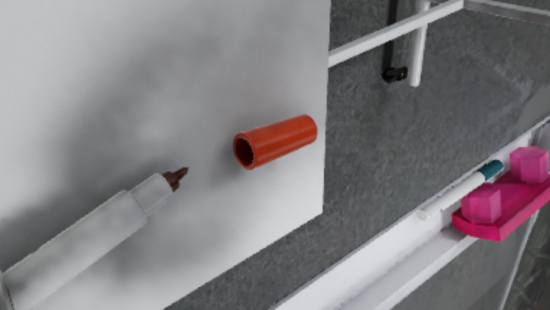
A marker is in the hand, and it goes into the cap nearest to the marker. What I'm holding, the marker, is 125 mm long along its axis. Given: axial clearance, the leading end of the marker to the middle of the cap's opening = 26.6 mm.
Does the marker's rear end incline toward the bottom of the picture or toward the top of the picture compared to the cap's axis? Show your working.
Leading end at (188, 167)
50 mm back along its center line: (80, 245)
If it were straight, that would be at (64, 212)
The difference has a component of 36.9 px toward the bottom of the picture
At about 2.91 px/mm, that's 36.9 / 2.91 = 12.7 mm
Its rear end leans asin(12.7 / 50) = 15° that way, so its leading end points toward the top of the picture
Answer: down

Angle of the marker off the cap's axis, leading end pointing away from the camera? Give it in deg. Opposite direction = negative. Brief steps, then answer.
If it were straight, the marker would be seen about 64° from end-on
It's seen about 69° from end-on
Its rear end leans 69 - 64 = 5° further from the camera, so its leading end points nearer to the camera
Answer: -5
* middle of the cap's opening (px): (243, 152)
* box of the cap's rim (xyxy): [235, 138, 252, 165]
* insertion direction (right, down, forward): [0.83, -0.29, 0.48]
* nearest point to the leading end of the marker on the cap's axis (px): (189, 171)
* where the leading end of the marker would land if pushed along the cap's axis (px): (243, 147)
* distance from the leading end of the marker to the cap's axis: 1.8 mm
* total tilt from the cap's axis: 15°
